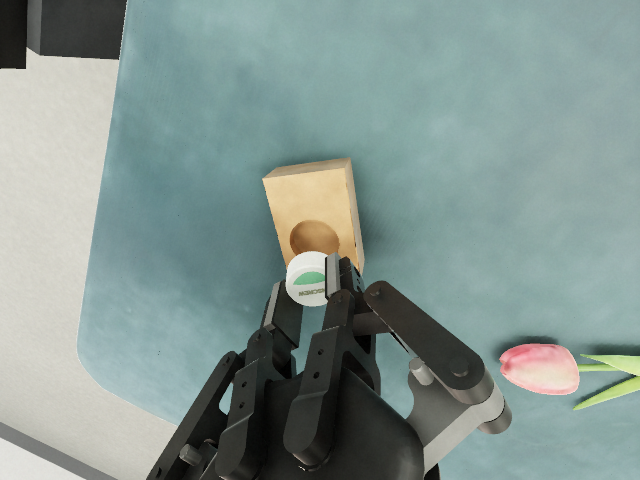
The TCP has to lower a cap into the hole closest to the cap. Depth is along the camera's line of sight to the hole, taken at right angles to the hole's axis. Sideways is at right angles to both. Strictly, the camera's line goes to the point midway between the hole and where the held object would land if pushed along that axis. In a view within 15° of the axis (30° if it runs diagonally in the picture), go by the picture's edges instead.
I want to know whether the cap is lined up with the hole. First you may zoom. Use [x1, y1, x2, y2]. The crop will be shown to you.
[260, 210, 370, 320]
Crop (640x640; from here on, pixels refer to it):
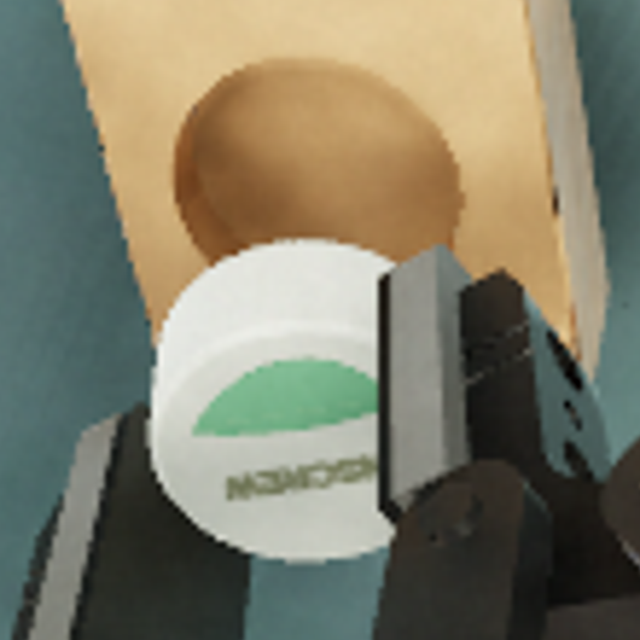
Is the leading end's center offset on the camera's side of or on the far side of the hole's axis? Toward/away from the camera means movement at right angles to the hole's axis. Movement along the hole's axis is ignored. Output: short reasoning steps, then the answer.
Leading end at (308, 363), hole at (315, 192)
Gap along the axis ≈ 19.9 mm
Pushed straight in, it lands at (347, 268)
Its miss has a component of 55.8 px away from the camera
Scale that way ≈ 7.4 px/mm
Offset = 55.8 / 7.4 = 7.5 mm
=> far side
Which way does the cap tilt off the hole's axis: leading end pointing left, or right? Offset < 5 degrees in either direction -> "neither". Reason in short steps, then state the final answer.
Leading end at (308, 363)
10 mm back along its center line: (306, 425)
If it were straight, that would be at (285, 418)
The difference has a component of 21.5 px right
At about 9.91 px/mm, that's 21.5 / 9.91 = 2.2 mm
Its back end leans asin(2.2 / 10) = 13° that way, so its leading end points left
=> left
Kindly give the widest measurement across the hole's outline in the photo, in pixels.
298
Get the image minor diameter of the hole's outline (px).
253
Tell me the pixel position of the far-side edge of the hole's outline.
(266, 305)
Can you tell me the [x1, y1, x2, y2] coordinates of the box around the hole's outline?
[171, 56, 462, 319]
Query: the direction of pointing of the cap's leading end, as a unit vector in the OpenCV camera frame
[0.00, -0.53, 0.85]
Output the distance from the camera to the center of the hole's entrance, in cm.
20.3 cm
